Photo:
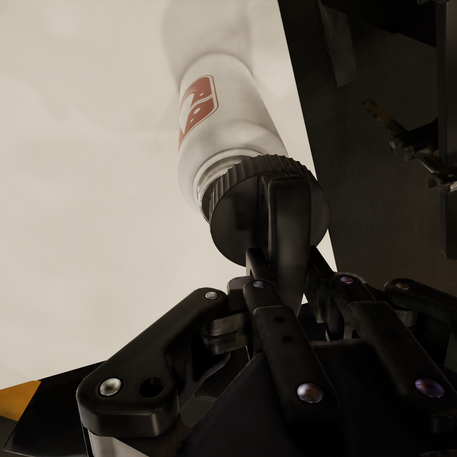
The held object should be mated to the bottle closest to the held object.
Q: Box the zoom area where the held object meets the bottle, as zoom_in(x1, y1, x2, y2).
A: zoom_in(130, 90, 410, 370)
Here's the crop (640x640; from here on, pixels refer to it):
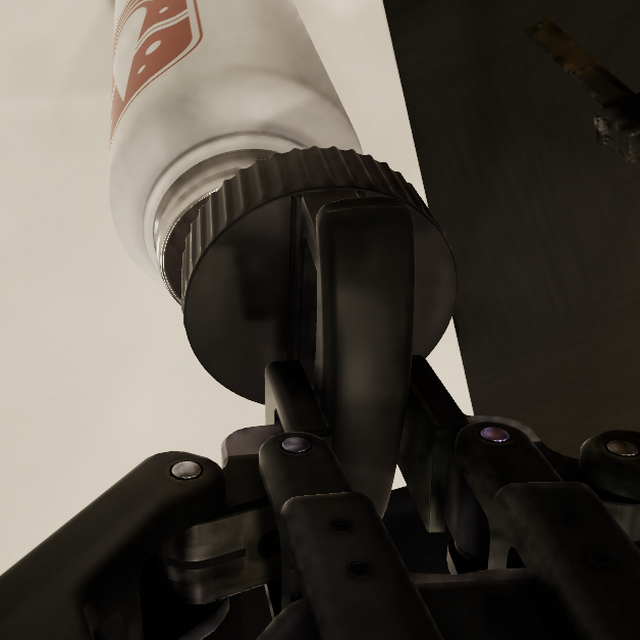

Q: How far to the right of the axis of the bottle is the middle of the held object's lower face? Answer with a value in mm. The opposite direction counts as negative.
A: 15.6

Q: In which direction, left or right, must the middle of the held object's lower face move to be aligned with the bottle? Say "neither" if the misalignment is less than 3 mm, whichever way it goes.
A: Left
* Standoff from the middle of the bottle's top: 27.6 mm

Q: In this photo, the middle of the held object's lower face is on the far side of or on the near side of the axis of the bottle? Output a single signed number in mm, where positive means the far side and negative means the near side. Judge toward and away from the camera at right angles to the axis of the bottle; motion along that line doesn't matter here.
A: -15.9

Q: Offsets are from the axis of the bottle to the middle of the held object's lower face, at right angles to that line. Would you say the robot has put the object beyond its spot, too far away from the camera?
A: No
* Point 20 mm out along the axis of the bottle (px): [259, 300]
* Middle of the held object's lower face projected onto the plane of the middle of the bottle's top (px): [291, 206]

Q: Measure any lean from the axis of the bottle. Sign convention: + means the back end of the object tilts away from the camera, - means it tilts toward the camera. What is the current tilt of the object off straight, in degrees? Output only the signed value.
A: -4

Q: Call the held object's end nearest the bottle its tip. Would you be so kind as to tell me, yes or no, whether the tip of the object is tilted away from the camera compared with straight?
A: Yes
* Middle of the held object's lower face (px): [307, 261]
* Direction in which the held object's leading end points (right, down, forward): [-0.07, -0.60, 0.79]
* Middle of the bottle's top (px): [251, 259]
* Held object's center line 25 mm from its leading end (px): [323, 317]
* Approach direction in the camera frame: [-0.09, -0.65, 0.75]
